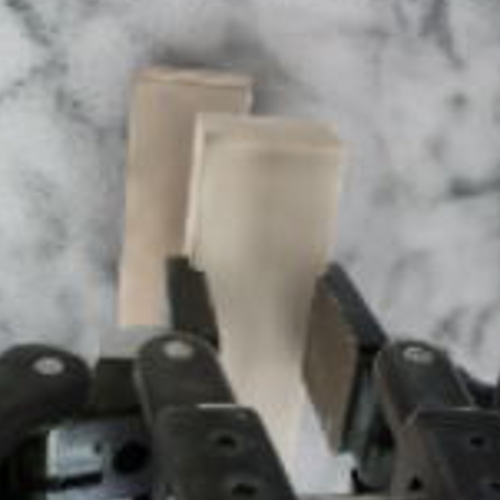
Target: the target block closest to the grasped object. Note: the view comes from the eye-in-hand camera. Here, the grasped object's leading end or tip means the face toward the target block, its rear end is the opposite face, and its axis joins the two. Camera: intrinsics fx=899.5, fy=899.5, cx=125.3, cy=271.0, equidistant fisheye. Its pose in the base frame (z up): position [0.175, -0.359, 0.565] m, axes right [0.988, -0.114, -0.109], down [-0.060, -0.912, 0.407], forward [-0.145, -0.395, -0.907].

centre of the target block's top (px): (177, 250)
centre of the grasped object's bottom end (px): (241, 296)
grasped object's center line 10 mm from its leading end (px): (248, 321)
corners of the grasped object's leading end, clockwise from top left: (196, 111), (328, 120), (275, 448), (164, 445)
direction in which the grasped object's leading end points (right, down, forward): [-0.02, -0.44, 0.90]
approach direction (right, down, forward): [0.11, -0.41, 0.91]
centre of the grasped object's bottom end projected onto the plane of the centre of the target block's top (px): (240, 260)
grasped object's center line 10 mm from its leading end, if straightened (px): (241, 319)
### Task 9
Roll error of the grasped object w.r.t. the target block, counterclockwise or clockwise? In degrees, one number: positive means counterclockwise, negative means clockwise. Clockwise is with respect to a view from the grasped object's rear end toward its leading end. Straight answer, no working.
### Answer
-0.3
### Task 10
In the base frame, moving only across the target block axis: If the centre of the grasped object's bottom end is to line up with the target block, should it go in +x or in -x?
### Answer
-x
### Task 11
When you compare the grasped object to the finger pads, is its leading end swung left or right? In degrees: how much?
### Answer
0.0°
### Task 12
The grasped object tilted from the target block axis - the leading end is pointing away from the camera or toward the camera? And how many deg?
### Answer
1.8° toward
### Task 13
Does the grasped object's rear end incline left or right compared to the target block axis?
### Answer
right
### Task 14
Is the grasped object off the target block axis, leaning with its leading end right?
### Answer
no
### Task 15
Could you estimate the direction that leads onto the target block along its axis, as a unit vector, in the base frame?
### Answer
[0.00, 0.00, -1.00]
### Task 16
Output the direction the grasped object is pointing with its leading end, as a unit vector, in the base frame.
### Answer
[-0.13, 0.05, -0.99]
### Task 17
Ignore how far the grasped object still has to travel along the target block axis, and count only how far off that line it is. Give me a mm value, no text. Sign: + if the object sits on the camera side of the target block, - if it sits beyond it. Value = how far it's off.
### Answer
-1.3
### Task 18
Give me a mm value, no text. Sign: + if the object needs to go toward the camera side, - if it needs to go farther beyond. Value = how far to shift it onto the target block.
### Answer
1.3
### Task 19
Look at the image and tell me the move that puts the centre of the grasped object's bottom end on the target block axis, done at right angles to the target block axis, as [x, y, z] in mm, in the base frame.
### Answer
[-13.6, 3.1, 0.0]
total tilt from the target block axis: 7.7°
